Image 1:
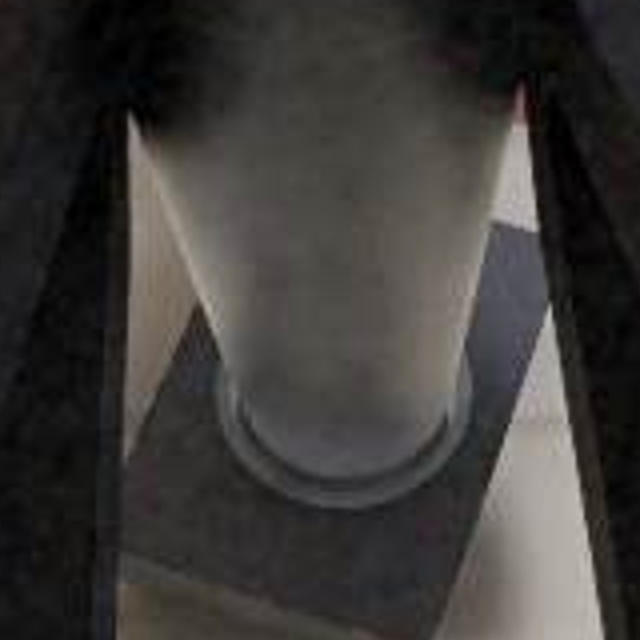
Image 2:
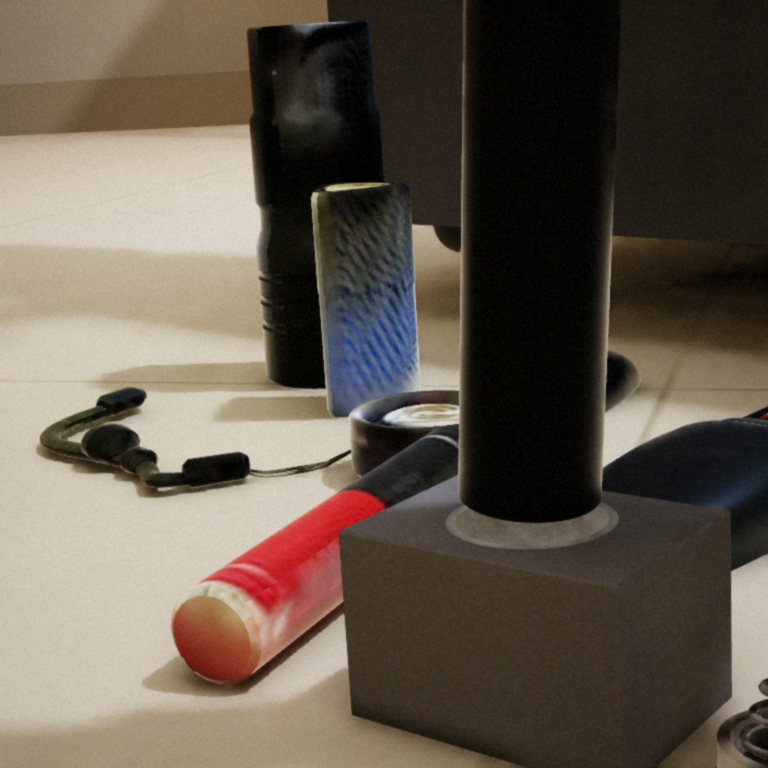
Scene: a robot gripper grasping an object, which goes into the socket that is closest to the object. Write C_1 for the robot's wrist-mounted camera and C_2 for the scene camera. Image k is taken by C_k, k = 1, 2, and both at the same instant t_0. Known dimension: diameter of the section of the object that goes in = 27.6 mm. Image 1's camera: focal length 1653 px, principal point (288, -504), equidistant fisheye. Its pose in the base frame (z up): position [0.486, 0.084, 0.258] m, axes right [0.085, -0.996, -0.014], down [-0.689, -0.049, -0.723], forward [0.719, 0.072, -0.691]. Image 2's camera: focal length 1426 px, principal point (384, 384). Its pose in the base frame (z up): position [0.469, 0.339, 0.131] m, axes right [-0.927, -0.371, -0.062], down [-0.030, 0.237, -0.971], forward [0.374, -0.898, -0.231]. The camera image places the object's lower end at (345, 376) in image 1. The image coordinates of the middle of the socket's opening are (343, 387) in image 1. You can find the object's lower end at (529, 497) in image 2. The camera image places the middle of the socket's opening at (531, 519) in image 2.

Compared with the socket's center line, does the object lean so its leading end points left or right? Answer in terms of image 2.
left
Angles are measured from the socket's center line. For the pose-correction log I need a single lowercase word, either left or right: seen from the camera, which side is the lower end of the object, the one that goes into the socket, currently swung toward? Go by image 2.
left
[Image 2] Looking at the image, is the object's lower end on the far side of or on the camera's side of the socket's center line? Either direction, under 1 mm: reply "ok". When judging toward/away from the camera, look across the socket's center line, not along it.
ok
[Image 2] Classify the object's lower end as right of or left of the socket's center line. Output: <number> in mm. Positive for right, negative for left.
-0.2
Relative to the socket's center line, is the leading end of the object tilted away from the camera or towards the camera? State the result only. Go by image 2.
away
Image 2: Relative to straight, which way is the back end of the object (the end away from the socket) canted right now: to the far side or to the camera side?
Camera side
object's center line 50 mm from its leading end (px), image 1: (338, 279)
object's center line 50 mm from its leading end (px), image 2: (535, 242)
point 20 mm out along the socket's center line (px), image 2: (527, 419)
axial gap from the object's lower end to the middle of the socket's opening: 4.4 mm
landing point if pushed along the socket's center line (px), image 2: (530, 518)
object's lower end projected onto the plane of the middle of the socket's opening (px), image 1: (345, 385)
